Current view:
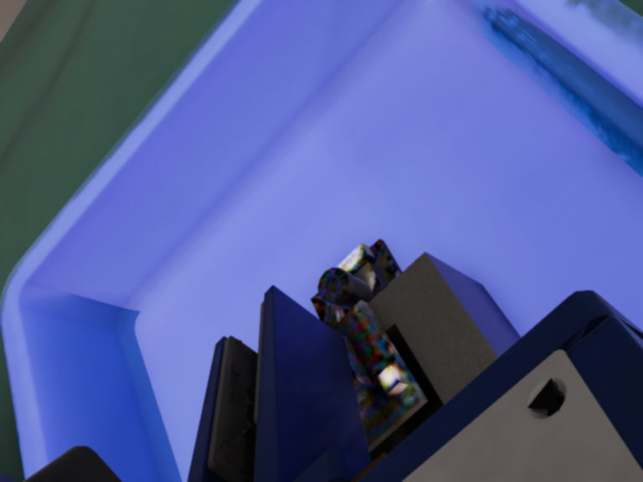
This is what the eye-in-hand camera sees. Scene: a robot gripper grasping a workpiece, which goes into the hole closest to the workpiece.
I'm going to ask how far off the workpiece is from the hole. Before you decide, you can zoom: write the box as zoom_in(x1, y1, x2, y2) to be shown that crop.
zoom_in(160, 172, 470, 482)
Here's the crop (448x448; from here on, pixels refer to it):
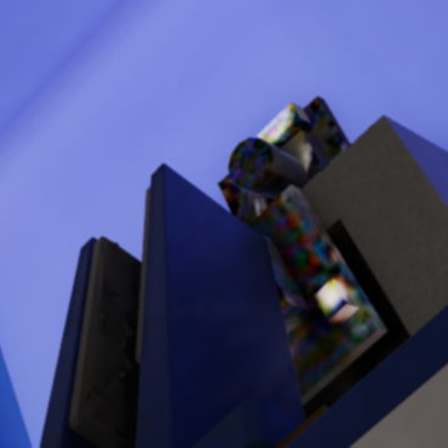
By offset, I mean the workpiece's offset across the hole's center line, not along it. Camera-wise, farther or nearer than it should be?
Farther
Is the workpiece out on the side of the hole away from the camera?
Yes
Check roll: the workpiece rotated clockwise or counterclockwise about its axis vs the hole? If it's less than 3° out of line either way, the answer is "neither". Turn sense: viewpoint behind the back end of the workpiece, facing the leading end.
neither
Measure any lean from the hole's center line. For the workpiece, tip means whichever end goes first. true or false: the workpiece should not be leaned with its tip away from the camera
false
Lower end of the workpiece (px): x=276, y=315
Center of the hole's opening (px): x=311, y=360
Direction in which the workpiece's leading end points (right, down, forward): [0.63, 0.33, 0.70]
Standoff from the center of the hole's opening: 1.4 mm
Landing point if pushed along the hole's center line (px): x=280, y=315
